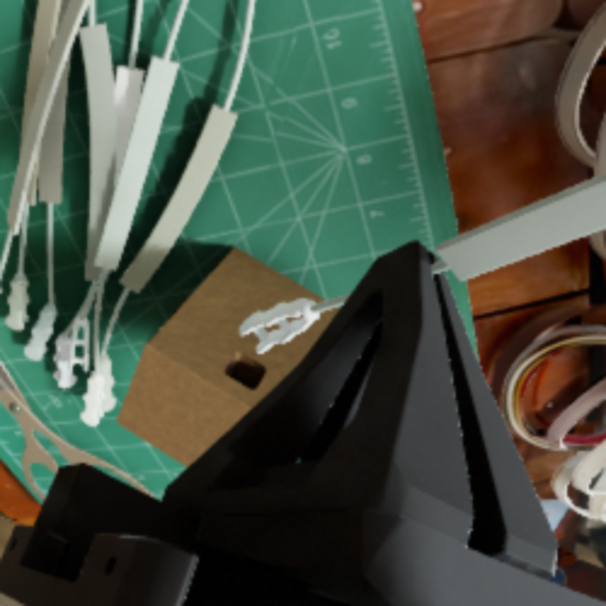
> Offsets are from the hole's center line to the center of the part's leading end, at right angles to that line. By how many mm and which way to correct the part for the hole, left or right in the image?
3.5 mm right

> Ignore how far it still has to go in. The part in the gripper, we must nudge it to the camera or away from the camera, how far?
Away from the camera, 8.6 mm.

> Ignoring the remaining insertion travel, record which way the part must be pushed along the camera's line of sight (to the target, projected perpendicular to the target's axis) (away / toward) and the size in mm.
Away, 8.6 mm

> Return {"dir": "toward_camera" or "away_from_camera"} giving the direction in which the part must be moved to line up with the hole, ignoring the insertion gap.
{"dir": "away_from_camera"}

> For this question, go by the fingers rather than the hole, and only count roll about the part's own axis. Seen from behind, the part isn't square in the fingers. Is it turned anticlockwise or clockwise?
clockwise

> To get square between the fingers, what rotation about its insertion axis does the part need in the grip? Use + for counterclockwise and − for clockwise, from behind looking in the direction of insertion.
18°

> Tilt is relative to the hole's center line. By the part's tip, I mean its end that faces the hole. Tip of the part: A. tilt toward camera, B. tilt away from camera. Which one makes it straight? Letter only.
A

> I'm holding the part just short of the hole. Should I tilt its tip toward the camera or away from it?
Toward the camera.

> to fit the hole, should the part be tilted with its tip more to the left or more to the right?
right

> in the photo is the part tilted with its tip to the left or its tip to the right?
left
